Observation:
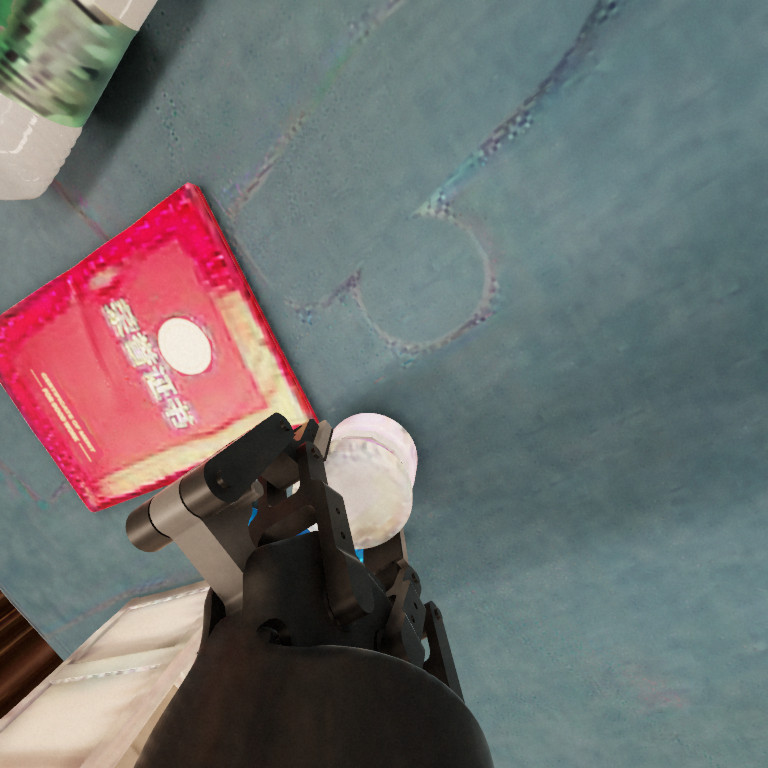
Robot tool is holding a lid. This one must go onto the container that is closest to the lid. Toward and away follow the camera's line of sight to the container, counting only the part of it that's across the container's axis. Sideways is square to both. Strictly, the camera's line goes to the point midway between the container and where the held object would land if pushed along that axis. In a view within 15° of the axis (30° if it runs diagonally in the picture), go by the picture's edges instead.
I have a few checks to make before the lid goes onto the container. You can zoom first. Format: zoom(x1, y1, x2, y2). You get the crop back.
zoom(230, 370, 450, 590)
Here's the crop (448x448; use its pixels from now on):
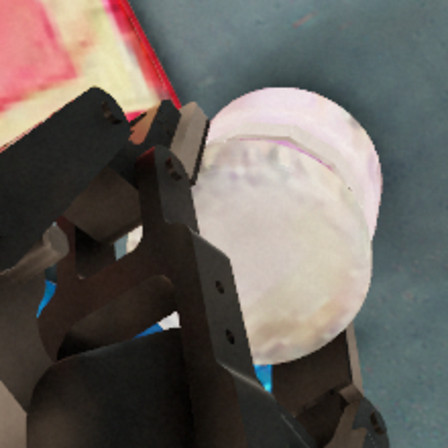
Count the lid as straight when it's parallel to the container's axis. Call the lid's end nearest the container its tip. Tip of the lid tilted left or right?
Left
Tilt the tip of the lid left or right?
Right
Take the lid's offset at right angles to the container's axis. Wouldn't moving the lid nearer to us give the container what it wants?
No
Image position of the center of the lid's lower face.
(252, 244)
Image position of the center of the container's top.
(267, 222)
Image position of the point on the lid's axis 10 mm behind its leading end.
(246, 270)
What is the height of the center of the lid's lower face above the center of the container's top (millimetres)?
17.8 mm
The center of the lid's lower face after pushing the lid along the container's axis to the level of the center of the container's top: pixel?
(270, 209)
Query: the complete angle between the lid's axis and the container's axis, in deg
9 deg
